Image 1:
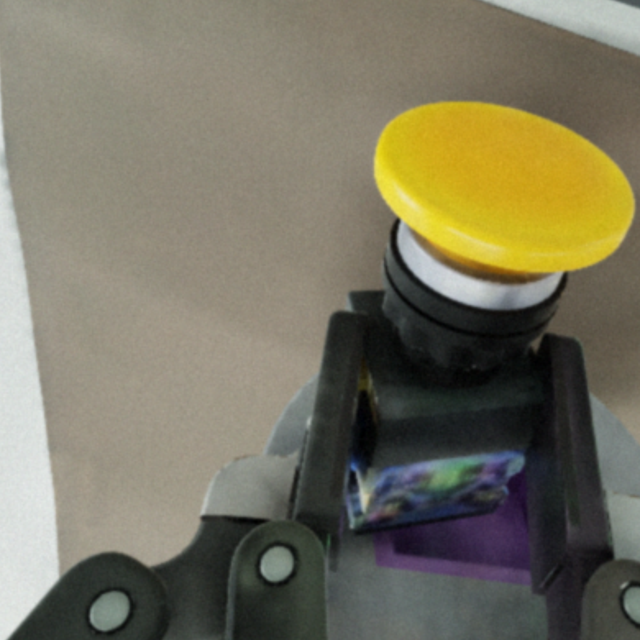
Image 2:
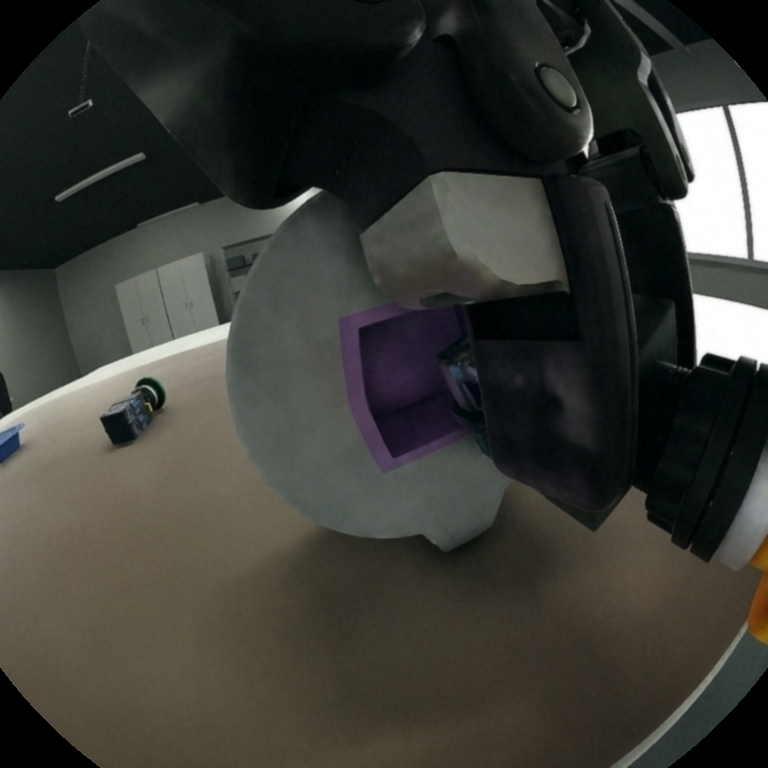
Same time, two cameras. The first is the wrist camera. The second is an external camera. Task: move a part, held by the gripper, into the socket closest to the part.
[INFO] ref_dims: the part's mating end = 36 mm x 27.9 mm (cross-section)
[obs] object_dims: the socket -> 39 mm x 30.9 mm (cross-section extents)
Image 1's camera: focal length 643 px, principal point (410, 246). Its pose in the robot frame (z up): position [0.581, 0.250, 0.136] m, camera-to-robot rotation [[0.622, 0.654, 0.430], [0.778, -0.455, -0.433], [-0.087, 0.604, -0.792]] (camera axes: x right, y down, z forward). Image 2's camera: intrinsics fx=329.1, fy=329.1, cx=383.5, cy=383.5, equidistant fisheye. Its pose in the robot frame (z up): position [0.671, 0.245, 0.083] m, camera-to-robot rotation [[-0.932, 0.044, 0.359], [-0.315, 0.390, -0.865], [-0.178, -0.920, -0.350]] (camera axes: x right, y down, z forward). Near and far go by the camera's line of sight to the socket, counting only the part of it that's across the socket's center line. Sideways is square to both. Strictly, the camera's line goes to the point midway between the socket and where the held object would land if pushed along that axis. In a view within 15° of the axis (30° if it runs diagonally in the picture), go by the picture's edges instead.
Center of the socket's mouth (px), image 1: (476, 492)
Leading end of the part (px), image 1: (409, 463)
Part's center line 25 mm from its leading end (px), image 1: (433, 390)
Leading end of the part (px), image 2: (502, 368)
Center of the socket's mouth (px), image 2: (447, 372)
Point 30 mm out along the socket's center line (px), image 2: (547, 419)
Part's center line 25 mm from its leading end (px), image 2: (584, 398)
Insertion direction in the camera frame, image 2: [-0.36, -0.27, 0.89]
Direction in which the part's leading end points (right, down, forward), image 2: [-0.37, -0.26, 0.89]
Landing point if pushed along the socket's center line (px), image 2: (499, 367)
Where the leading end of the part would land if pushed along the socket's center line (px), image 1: (408, 466)
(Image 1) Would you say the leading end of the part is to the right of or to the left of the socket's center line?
Left
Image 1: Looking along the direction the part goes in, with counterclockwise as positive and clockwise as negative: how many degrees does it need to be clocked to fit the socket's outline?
-17°
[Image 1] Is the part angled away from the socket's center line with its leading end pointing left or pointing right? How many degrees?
0°
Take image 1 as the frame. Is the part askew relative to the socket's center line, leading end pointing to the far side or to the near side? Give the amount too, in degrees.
0°
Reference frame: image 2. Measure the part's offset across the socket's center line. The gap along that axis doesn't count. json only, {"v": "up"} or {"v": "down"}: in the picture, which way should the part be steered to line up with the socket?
{"v": "down"}
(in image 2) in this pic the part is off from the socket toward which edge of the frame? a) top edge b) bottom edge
a
